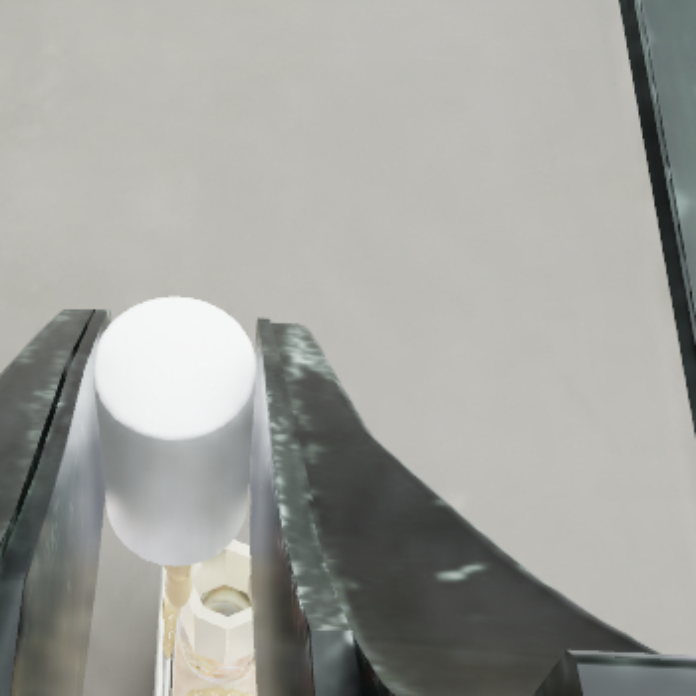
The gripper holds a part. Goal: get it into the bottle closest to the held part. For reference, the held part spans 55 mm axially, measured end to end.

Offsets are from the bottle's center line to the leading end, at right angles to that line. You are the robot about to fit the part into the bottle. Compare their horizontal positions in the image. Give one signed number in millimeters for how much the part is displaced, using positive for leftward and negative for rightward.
+5.8 mm
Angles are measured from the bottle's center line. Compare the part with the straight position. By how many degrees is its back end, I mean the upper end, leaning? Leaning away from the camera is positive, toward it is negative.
+6°
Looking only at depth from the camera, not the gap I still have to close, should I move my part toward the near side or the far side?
Toward the far side.
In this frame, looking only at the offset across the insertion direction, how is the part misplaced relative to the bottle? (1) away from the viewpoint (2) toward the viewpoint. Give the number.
2
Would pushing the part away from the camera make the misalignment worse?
No
